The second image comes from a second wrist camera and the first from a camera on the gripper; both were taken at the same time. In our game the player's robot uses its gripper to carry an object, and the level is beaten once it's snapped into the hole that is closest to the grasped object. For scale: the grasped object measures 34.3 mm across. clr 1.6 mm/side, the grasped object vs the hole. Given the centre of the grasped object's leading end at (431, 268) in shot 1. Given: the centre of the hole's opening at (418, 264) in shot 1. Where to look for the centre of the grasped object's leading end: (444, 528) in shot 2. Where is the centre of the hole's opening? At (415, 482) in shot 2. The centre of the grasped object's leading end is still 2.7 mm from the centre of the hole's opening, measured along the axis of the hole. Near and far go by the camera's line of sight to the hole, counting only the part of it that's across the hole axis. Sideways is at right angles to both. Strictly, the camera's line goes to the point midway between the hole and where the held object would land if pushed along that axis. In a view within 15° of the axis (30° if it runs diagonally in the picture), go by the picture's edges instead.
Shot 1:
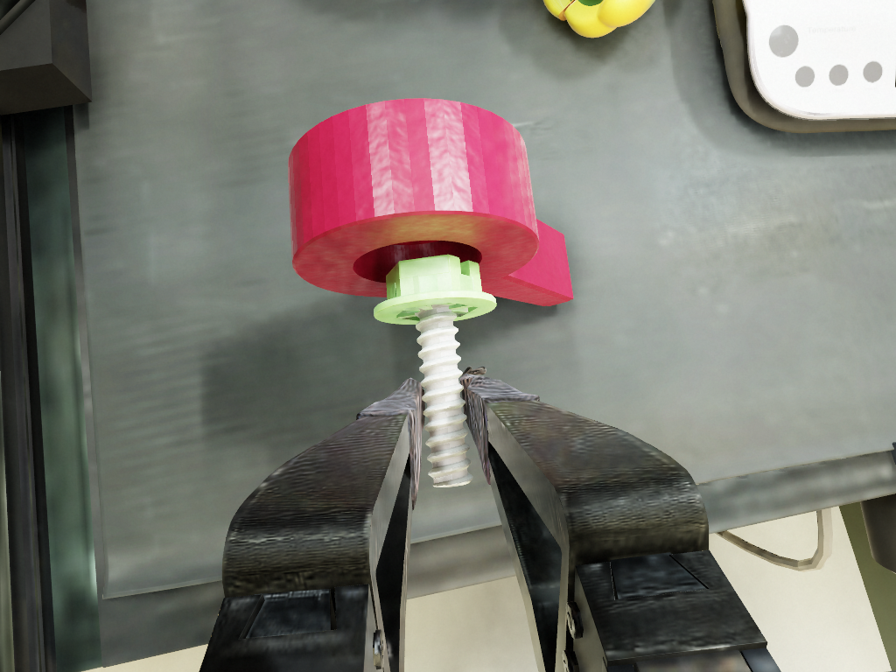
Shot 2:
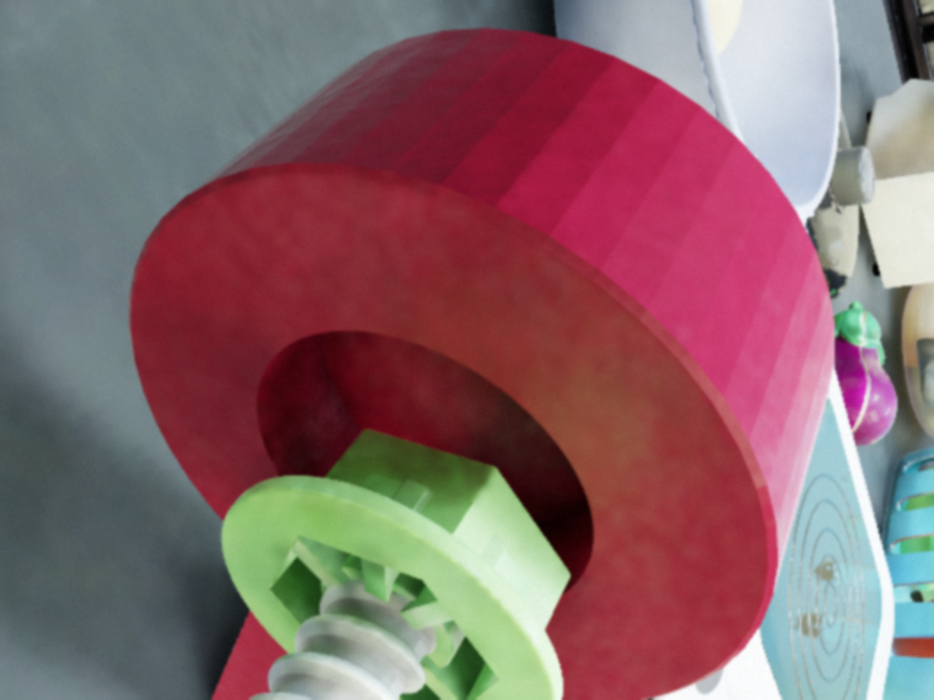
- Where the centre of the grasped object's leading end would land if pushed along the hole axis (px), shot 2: (456, 509)
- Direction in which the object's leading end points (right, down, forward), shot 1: [-0.09, -0.98, 0.15]
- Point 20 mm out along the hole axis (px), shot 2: (309, 642)
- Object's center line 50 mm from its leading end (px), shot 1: (447, 447)

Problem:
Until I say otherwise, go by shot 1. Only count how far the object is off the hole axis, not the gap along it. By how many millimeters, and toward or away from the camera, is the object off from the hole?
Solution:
3.2 mm toward the camera.

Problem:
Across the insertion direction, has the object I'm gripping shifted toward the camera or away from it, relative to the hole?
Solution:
It has shifted toward the camera.
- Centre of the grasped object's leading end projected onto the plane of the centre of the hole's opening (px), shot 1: (430, 259)

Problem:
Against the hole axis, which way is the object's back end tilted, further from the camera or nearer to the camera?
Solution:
Further

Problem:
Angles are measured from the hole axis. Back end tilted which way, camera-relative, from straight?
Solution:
Away from the camera.
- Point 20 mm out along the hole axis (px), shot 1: (424, 331)
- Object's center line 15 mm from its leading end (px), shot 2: (364, 651)

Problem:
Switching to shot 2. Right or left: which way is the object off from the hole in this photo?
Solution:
It's off to the right.

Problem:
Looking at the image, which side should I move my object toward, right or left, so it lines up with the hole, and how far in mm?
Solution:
Left, 4.9 mm
